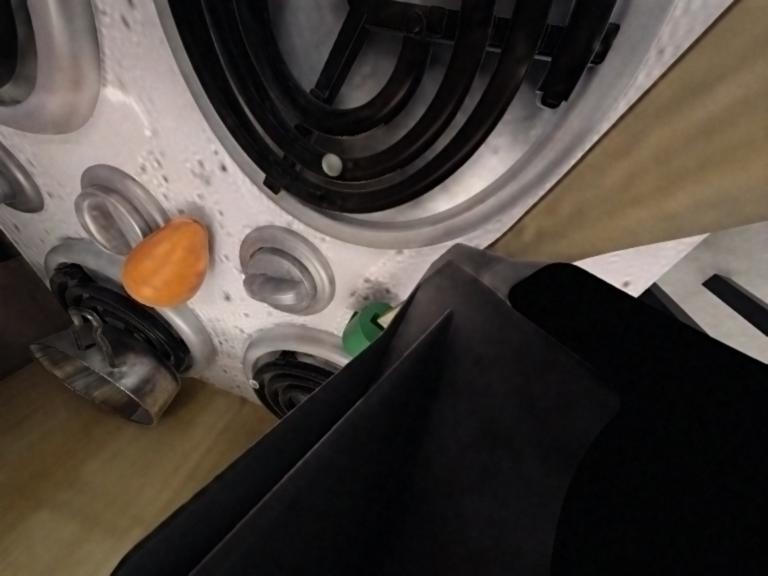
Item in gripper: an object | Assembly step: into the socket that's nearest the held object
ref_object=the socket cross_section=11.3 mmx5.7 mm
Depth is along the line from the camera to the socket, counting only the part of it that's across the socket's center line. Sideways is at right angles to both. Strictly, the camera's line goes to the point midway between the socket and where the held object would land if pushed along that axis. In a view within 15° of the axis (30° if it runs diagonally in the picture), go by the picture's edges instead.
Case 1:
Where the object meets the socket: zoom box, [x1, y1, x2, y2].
[340, 270, 440, 370]
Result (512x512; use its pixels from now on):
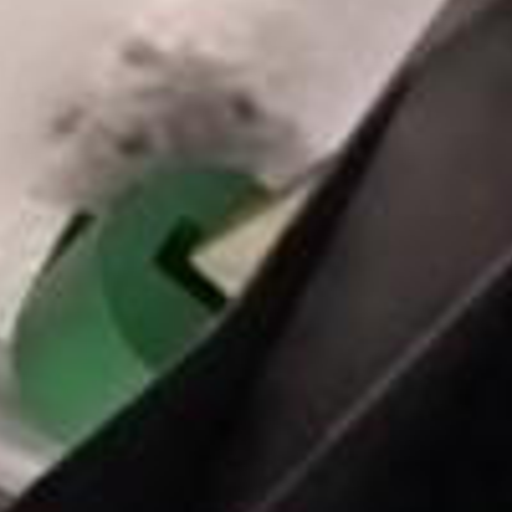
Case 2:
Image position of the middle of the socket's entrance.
(218, 278)
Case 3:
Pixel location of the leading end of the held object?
(228, 276)
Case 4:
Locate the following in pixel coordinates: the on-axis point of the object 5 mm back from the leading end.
(251, 264)
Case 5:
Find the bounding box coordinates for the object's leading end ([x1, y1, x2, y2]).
[186, 233, 270, 319]
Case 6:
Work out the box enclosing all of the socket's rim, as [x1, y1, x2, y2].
[150, 213, 284, 345]
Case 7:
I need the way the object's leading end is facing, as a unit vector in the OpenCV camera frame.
[-0.37, 0.32, 0.87]
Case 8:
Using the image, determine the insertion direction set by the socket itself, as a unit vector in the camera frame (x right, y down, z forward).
[-0.43, 0.43, 0.79]
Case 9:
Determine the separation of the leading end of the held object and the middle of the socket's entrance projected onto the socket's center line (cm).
0.1 cm
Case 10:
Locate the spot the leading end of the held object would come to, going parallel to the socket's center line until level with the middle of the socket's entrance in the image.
(221, 281)
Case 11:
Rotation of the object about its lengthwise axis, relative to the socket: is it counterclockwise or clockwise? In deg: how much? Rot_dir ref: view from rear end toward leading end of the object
Clockwise, 6°
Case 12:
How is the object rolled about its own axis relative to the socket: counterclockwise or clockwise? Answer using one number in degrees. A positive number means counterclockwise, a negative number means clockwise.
-6
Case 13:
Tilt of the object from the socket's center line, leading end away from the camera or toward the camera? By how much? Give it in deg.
Away, 8°
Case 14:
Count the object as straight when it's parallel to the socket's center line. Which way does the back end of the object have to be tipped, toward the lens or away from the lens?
Away from the lens
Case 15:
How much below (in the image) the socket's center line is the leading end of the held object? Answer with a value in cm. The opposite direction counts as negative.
0.0
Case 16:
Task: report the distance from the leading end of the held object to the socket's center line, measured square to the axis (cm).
0.0 cm
